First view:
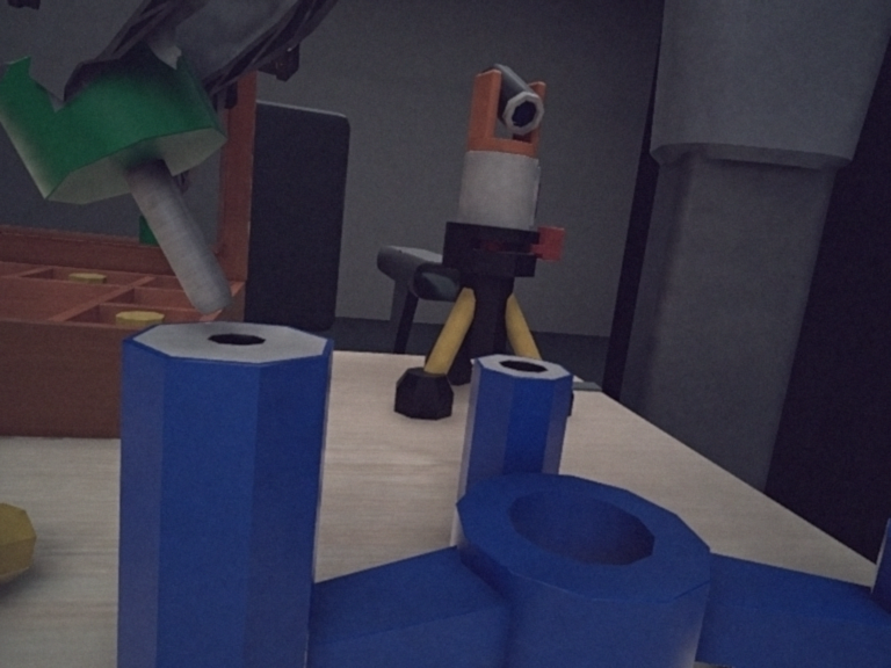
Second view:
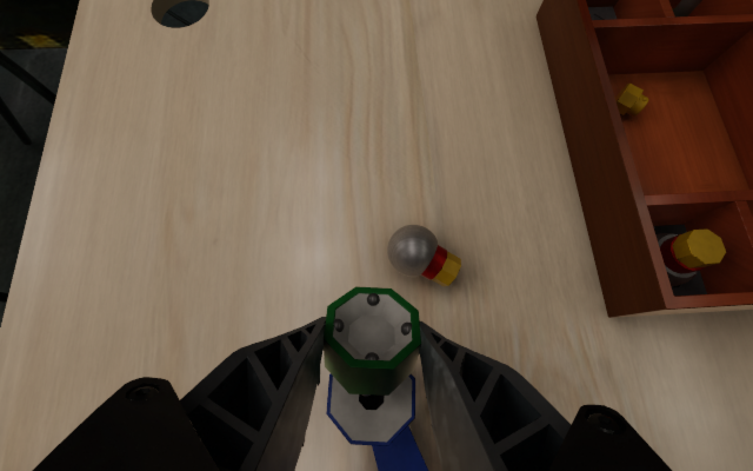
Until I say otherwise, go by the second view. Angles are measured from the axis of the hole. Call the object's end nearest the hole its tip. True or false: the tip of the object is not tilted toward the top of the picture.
True
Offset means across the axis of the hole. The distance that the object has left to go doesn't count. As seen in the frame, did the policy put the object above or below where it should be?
Above
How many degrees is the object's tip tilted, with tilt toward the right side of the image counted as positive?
-3°
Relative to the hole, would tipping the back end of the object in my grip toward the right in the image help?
No
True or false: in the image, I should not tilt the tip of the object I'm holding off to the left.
True
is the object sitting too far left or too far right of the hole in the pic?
too far left
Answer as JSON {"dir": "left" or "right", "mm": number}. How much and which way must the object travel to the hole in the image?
{"dir": "right", "mm": 2.3}
